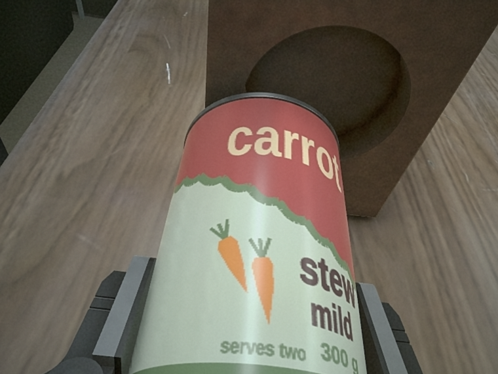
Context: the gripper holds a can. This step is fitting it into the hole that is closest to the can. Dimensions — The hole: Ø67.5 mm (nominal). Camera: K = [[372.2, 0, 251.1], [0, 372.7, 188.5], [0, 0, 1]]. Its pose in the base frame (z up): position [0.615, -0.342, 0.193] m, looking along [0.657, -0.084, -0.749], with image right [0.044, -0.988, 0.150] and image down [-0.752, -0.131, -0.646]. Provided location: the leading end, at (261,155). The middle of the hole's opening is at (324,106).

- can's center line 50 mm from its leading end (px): (254,258)
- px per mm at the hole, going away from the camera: 2.0
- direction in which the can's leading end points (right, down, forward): [0.06, -0.77, 0.64]
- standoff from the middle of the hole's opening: 10.5 mm
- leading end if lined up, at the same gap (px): (326,122)
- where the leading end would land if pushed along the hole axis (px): (261,139)
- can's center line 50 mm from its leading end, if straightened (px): (257,256)
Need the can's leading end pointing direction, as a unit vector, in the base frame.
[1.00, -0.01, 0.03]
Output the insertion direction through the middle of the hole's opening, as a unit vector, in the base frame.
[1.00, 0.00, 0.00]
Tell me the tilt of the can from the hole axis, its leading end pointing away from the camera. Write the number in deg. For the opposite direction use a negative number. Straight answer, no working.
-1
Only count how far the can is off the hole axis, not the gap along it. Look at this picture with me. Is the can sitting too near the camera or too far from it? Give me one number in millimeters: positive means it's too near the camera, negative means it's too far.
-15.9 mm
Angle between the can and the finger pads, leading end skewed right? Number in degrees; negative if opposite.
0
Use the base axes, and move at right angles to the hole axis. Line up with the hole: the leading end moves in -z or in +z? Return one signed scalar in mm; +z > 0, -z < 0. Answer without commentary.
22.4
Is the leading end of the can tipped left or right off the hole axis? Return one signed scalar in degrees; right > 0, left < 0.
1
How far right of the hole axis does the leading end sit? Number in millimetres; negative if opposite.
-27.2
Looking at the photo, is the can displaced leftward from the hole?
Yes
